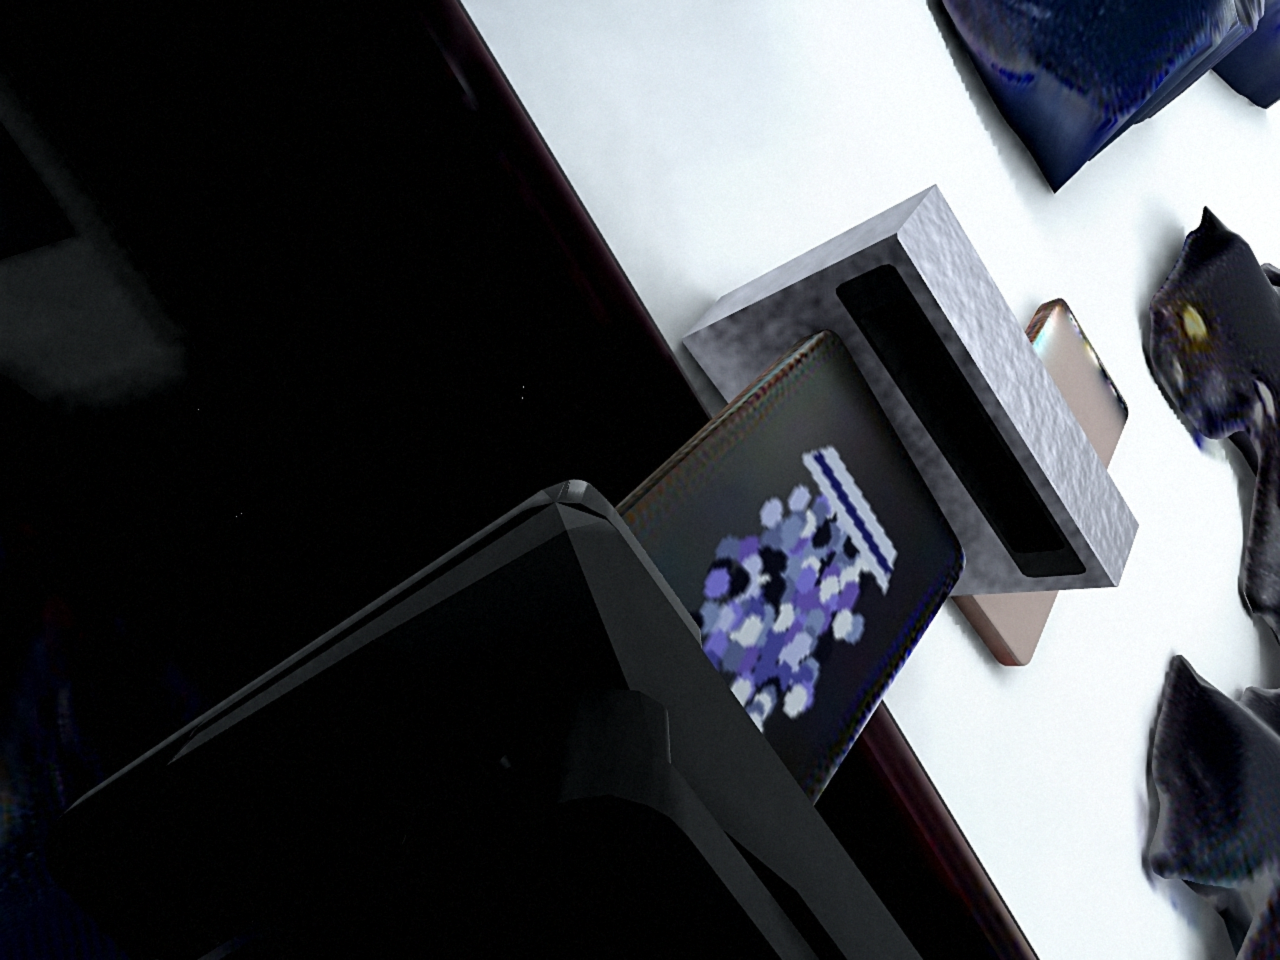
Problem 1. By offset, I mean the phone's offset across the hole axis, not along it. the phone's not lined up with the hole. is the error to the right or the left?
to the left
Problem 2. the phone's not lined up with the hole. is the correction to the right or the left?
to the right
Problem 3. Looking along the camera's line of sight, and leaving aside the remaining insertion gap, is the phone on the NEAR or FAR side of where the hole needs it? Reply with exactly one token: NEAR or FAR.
FAR
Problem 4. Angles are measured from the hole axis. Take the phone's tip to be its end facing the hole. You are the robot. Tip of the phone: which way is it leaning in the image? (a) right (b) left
a
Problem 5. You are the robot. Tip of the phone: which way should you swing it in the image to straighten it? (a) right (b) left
b
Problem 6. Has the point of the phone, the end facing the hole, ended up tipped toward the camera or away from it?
Away from it
